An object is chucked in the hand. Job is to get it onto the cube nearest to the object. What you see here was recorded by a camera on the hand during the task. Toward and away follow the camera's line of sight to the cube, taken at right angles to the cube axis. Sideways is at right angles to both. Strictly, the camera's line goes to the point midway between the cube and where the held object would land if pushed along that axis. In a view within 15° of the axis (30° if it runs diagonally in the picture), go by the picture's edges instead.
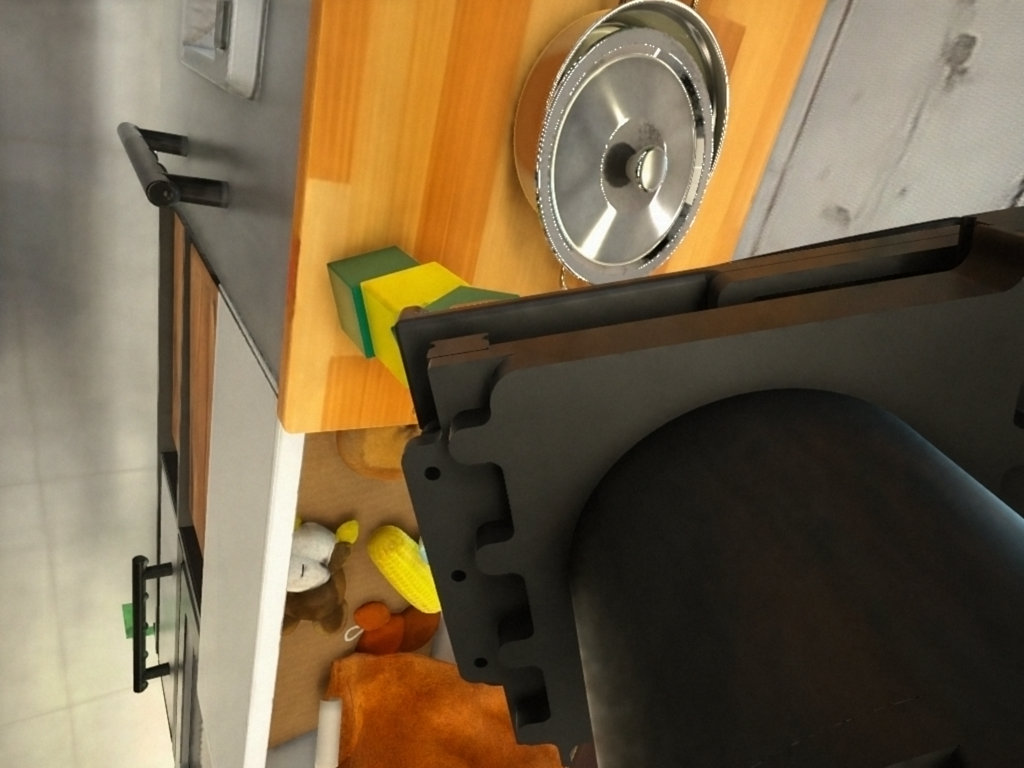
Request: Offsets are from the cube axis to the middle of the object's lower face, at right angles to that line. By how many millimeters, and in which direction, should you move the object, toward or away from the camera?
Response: 4.7 mm away from the camera

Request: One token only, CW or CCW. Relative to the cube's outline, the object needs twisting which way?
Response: CW

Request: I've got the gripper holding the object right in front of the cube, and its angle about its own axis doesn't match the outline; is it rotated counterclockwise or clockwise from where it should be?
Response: It's rotated 9° counterclockwise from where it should be.

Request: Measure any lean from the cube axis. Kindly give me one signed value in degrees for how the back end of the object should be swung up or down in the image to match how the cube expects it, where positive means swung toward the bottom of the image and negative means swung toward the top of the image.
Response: +15°

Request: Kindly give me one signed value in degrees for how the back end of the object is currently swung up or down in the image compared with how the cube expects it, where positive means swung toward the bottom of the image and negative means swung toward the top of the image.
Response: -15°

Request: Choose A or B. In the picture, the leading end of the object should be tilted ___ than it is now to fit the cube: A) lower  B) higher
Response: B
